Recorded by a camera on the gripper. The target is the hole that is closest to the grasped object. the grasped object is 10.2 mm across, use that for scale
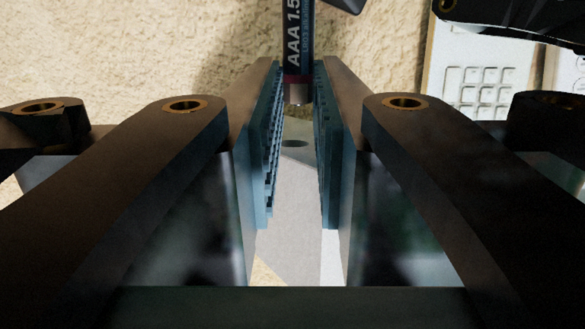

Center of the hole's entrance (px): (292, 143)
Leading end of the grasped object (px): (298, 105)
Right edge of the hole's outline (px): (309, 143)
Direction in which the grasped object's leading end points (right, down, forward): [0.00, 0.93, 0.36]
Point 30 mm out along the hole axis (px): (293, 58)
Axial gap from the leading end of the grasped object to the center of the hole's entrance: 14.8 mm
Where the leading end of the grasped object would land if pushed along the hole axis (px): (297, 148)
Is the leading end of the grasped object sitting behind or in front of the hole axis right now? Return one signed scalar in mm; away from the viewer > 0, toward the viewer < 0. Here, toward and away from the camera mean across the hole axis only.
-7.4
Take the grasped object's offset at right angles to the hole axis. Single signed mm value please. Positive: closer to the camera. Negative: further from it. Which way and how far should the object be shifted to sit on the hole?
-7.4
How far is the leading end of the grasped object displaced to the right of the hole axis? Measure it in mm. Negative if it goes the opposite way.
+1.8
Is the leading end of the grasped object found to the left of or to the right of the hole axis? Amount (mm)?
1.8 mm right
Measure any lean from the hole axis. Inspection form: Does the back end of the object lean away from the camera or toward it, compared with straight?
The back end leans 5° toward the camera.
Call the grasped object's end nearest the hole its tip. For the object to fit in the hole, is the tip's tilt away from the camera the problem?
Yes
